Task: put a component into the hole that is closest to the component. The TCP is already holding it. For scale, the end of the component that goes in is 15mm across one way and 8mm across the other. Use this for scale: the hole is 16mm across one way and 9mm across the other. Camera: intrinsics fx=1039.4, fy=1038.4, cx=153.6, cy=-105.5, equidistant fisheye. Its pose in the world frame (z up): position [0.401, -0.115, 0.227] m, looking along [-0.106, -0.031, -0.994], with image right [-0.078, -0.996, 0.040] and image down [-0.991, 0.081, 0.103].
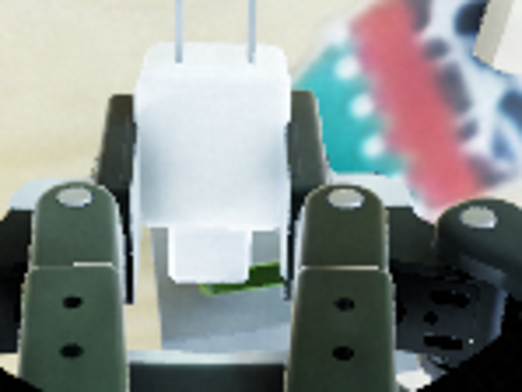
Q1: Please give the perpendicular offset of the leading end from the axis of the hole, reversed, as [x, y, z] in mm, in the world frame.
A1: [0.3, -7.4, -5.6]
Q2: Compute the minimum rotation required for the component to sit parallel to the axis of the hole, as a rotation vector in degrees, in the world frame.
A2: [0, 1, 8]
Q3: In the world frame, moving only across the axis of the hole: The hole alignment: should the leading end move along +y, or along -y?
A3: -y
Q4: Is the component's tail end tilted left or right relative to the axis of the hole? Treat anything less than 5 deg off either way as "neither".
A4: Right
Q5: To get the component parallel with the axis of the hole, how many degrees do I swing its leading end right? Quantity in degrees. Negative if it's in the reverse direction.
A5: 8
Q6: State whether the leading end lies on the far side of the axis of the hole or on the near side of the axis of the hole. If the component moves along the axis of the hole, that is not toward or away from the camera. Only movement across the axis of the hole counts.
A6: Near side
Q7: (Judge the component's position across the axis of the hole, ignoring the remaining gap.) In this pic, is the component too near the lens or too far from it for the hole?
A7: Too near
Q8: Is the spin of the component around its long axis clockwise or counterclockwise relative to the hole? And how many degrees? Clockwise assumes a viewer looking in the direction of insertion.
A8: Clockwise, 7 deg
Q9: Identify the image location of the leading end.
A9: [208, 275]
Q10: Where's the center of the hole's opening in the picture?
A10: [245, 278]
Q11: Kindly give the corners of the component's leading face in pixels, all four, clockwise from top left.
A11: [170, 264], [247, 267], [248, 286], [167, 283]
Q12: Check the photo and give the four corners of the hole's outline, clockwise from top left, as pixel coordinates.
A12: [203, 274], [282, 262], [290, 282], [207, 294]
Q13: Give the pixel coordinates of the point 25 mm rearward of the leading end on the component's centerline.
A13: [212, 154]
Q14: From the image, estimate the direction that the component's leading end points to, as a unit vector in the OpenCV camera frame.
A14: [-0.01, 0.99, 0.12]
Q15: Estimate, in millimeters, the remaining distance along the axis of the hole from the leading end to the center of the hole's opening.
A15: 4.7 mm
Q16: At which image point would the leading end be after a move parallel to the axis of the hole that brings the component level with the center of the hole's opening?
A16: [211, 297]
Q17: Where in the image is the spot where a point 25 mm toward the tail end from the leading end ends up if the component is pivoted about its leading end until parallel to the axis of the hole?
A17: [193, 154]
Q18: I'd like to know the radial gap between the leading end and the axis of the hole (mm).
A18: 9.3 mm
